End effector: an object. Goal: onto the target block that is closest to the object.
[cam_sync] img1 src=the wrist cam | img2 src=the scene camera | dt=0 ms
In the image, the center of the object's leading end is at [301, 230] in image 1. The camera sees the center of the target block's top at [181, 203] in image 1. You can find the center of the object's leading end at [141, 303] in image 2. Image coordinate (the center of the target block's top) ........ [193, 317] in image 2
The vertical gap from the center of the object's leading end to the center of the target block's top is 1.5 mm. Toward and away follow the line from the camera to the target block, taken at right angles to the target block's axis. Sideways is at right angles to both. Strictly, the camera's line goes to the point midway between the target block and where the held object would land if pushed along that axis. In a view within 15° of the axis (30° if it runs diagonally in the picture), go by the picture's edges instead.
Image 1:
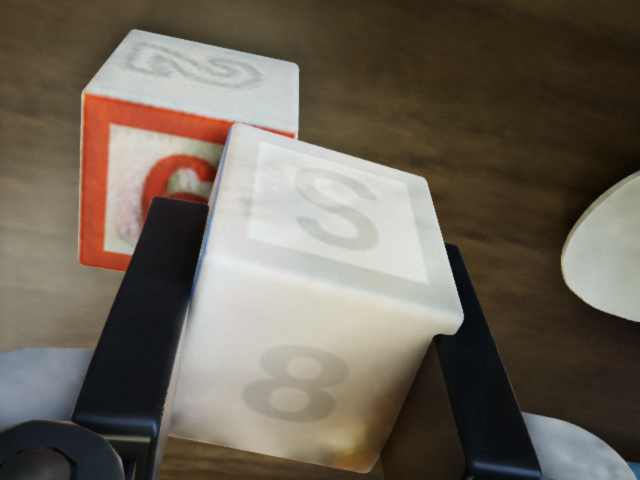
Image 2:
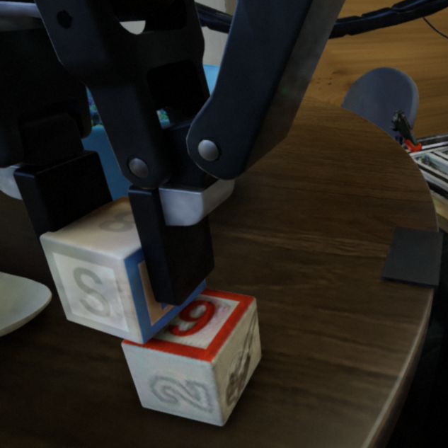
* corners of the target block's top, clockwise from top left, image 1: [79, 88], [300, 130], [263, 297], [74, 268]
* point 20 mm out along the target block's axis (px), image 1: [157, 286]
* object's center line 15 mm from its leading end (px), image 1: [301, 294]
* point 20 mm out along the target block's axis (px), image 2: [181, 266]
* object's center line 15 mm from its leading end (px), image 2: [131, 265]
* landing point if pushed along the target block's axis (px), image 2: [142, 307]
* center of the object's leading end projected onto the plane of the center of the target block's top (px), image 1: [301, 224]
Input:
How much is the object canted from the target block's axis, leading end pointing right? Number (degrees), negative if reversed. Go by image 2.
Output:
-1
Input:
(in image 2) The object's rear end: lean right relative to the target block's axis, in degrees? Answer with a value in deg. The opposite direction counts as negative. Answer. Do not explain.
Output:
1
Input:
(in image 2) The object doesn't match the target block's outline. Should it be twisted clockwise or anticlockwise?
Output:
anticlockwise
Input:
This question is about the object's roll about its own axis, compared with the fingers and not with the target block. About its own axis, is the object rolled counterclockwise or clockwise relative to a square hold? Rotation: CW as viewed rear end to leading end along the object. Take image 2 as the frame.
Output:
clockwise
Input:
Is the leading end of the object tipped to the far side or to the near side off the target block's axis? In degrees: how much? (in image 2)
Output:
1° to the near side
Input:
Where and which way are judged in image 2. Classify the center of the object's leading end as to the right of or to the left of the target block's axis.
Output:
left
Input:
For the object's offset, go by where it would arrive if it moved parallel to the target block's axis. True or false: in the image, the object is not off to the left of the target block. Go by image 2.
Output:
False
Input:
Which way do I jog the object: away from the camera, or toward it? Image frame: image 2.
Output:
toward
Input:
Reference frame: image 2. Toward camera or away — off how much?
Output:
12.3 mm away from the camera.
